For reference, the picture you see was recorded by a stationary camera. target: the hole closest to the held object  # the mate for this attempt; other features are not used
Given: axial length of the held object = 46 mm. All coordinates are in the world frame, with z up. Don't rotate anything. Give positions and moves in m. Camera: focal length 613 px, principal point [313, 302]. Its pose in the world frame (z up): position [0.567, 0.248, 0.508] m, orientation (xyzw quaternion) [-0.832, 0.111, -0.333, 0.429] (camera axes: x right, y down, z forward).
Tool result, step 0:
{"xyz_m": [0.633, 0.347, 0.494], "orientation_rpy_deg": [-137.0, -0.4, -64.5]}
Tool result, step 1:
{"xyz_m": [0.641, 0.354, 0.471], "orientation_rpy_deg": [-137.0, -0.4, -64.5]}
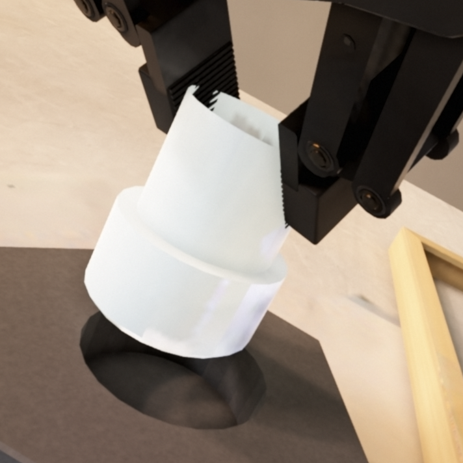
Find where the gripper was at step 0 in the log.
[0.633, 0.347, 0.494]
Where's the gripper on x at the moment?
0.641 m
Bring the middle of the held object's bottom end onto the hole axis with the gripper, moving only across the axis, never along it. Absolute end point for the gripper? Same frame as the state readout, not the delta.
[0.644, 0.347, 0.471]
